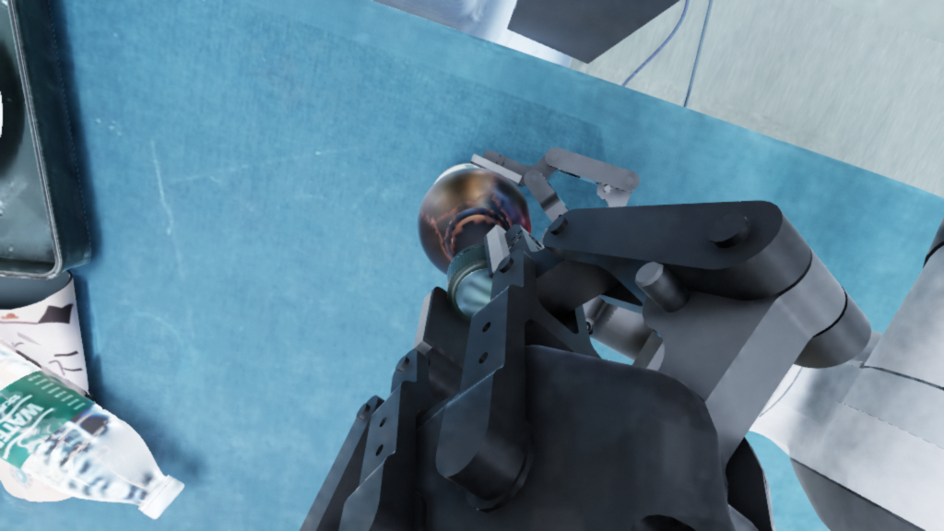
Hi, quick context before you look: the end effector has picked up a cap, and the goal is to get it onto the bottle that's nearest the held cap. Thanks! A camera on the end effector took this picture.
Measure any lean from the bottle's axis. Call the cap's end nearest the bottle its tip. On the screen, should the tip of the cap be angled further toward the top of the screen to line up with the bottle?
No
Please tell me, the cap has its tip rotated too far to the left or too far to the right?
Too far to the left.
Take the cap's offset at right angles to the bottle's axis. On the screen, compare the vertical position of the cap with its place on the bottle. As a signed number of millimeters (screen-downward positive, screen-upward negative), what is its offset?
+7.1 mm
